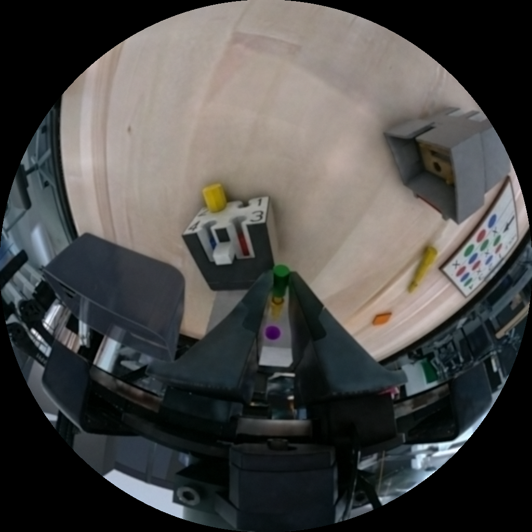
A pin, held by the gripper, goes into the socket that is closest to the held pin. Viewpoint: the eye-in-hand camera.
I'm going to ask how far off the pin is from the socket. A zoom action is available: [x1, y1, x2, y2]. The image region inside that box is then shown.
[240, 270, 340, 370]
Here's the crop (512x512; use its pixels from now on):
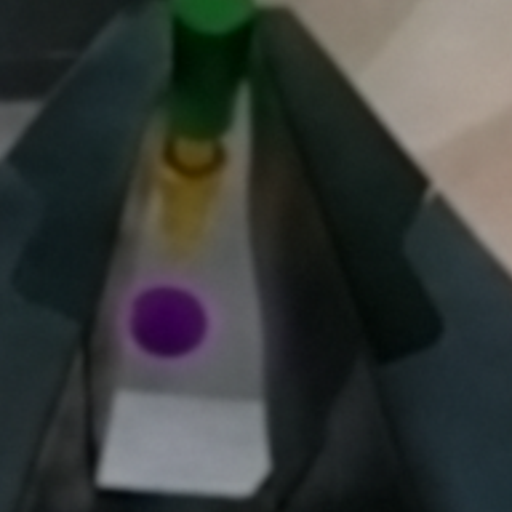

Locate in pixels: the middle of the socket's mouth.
[167, 321]

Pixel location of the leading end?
[178, 260]

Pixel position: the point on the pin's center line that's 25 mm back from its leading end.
[191, 166]

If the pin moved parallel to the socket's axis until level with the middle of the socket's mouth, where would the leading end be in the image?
[164, 311]

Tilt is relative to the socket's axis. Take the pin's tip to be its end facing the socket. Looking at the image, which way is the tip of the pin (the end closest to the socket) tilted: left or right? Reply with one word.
right

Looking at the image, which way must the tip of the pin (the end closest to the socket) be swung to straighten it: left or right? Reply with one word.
left

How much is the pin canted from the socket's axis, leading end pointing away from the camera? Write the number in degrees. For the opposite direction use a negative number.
0
